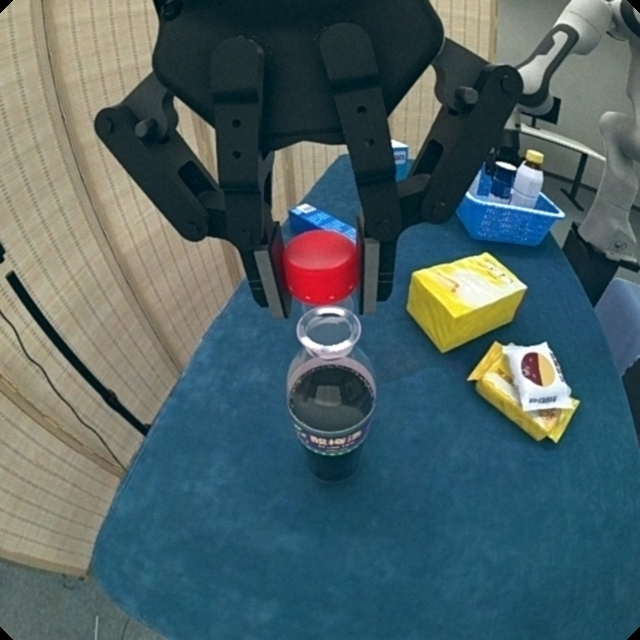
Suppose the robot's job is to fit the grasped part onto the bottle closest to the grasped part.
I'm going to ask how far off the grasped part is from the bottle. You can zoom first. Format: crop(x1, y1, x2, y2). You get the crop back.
crop(270, 210, 410, 350)
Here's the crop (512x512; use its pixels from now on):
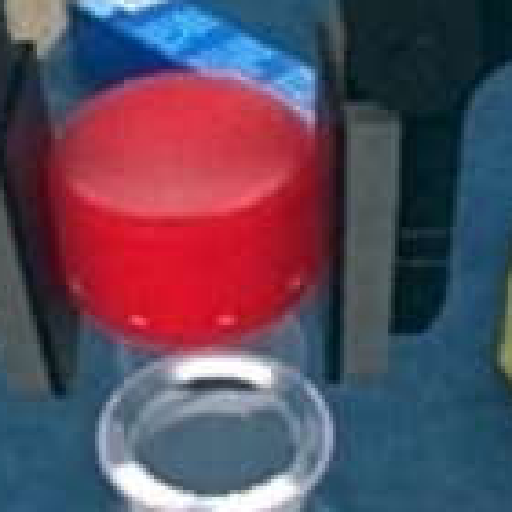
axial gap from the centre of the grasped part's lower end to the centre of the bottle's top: 16.4 mm
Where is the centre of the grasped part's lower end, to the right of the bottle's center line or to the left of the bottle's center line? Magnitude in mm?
1.9 mm left
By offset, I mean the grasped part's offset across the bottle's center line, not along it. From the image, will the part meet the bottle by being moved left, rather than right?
No
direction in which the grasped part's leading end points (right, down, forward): [0.07, 0.64, 0.77]
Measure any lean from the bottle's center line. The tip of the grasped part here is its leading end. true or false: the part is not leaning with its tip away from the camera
false
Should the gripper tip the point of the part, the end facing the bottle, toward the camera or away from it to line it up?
Toward the camera
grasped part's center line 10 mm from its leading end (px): (185, 189)
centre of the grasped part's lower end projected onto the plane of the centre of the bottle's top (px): (197, 353)
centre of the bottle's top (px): (211, 344)
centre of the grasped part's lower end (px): (191, 253)
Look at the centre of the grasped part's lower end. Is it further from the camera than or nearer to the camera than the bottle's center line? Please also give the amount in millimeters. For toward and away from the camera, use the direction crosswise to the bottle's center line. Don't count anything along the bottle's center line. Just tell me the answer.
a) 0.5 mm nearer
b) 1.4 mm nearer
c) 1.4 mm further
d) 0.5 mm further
b
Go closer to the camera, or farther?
Farther.
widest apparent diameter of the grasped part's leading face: 256 px
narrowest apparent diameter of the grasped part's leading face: 174 px
